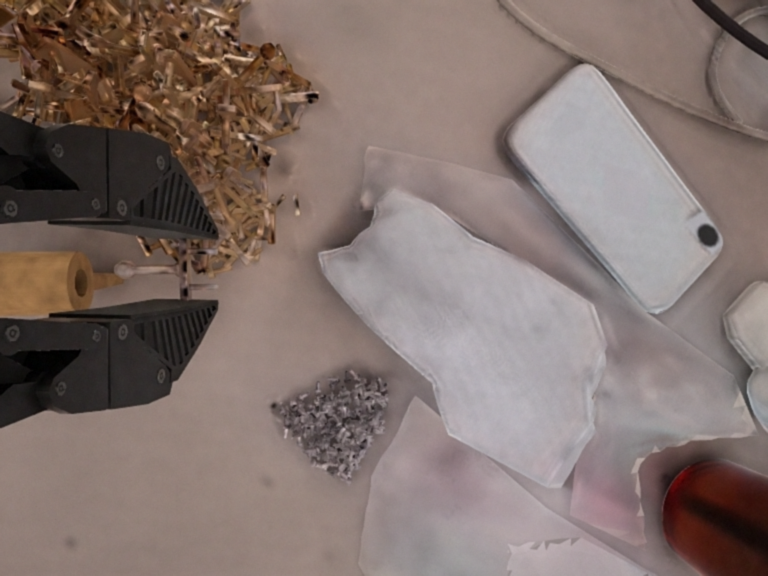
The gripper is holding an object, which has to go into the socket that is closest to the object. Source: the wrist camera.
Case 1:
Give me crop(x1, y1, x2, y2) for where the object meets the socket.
crop(30, 180, 200, 350)
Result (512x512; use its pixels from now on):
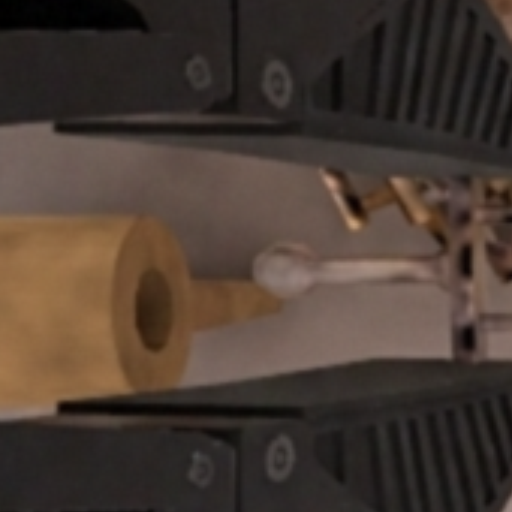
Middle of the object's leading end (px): (258, 270)
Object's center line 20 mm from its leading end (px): (414, 269)
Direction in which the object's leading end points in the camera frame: [-0.99, 0.02, -0.17]
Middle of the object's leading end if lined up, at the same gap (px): (254, 308)
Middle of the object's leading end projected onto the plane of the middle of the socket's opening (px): (160, 272)
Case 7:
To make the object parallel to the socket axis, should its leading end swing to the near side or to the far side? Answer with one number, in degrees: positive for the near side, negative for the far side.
1.0
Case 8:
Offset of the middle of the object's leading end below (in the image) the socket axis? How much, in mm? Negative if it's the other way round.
-5.1
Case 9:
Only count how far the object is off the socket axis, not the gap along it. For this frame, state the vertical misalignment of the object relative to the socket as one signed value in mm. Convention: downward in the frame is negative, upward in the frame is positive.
+5.1 mm
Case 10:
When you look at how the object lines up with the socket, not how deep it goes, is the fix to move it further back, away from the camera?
No
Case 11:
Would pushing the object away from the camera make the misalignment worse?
Yes
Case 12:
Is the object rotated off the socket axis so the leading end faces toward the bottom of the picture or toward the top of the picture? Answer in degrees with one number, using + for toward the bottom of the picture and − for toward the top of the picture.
-0.2
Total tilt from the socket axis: 1.0 deg
